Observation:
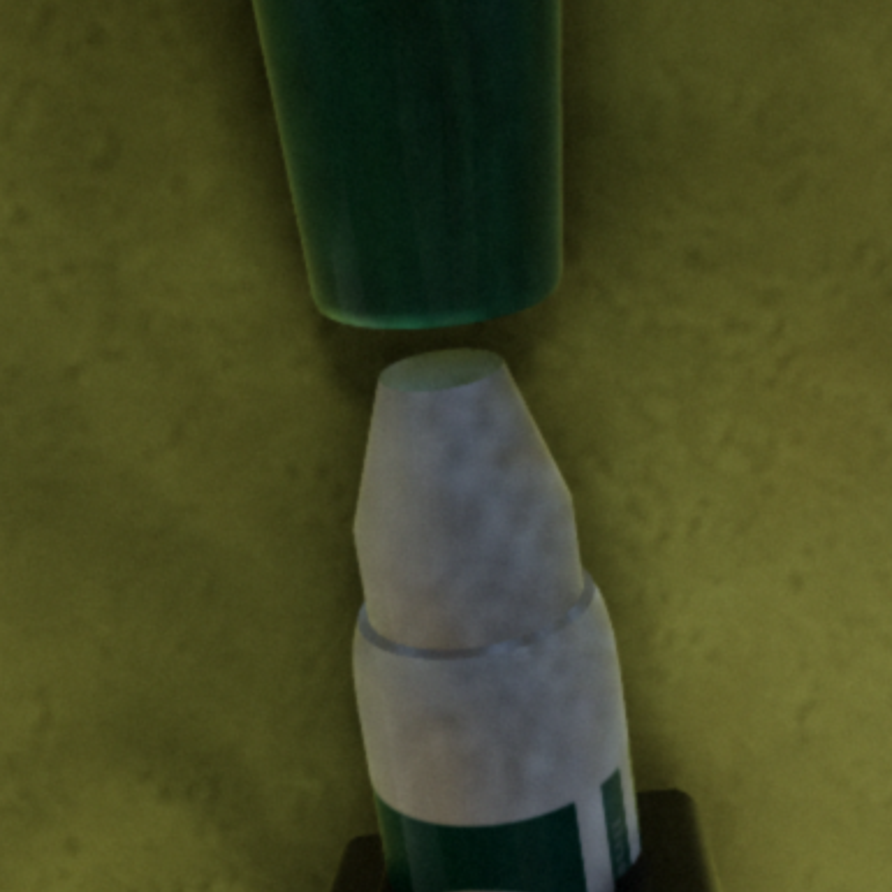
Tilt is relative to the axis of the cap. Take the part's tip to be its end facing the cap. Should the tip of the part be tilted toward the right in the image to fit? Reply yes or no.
yes
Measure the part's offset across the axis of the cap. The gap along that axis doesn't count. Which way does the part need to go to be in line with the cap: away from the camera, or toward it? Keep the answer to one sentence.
It needs to go away from the camera.
